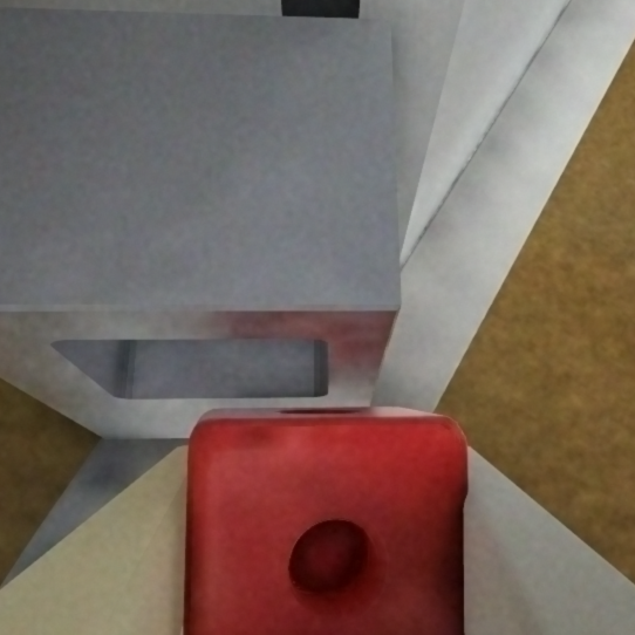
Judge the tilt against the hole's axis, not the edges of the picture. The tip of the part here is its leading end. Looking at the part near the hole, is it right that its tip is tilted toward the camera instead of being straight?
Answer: Yes
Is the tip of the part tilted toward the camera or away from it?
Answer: toward
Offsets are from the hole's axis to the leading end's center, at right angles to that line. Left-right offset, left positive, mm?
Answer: -15.9 mm
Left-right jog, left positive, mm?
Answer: 15.9 mm
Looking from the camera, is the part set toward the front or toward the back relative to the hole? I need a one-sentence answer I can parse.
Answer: It is set toward the front.
